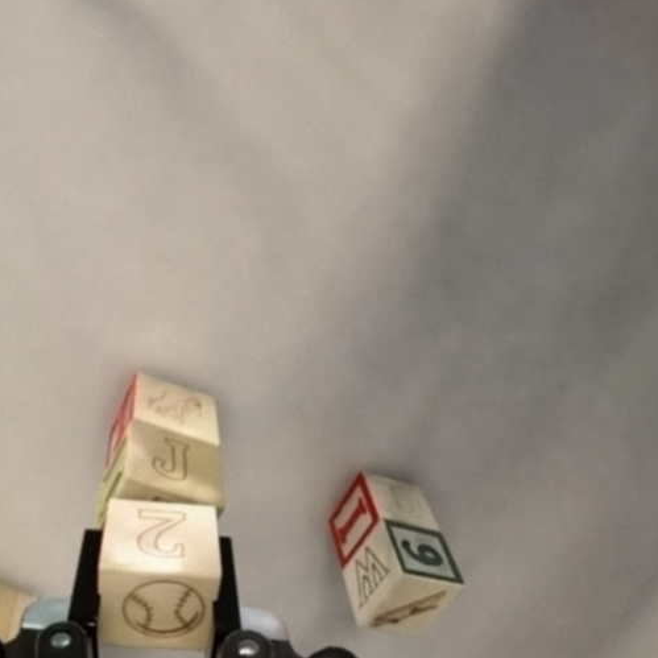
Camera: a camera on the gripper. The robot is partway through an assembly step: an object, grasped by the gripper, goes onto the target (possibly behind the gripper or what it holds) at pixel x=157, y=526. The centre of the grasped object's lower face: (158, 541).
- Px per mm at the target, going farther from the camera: 2.4
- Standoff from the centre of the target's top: 0.39 cm
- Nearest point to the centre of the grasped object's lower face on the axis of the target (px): (157, 536)
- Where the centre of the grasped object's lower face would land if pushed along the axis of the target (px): (158, 532)
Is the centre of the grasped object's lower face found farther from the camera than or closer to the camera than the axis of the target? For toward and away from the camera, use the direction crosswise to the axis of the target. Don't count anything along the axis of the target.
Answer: Farther
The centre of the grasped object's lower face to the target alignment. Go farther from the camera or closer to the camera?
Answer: Closer
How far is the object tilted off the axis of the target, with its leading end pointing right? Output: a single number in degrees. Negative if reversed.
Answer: 1
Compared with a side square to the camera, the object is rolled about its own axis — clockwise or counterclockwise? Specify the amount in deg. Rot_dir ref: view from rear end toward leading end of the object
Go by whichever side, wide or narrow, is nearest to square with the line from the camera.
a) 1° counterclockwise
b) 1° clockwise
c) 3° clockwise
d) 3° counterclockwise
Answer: c
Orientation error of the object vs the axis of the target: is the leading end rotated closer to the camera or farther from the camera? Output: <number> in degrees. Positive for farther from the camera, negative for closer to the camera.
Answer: 6
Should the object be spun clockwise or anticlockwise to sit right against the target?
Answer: clockwise
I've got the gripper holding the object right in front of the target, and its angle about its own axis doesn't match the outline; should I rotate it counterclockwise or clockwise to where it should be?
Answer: Rotate it 18° clockwise.
